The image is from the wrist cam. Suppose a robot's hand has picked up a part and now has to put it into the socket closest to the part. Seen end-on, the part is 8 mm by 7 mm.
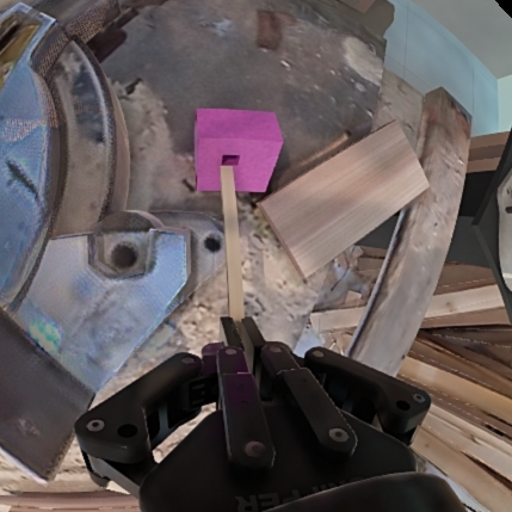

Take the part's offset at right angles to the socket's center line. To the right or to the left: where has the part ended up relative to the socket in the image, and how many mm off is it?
To the left, 3.8 mm
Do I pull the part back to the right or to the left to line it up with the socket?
right
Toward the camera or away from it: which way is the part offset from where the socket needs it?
Away
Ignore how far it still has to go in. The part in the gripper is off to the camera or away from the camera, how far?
Away from the camera, 3.3 mm.
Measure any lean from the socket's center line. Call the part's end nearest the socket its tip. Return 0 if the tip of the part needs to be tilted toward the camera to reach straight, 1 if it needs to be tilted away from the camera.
1
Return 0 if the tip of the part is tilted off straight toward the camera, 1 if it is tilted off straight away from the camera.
0
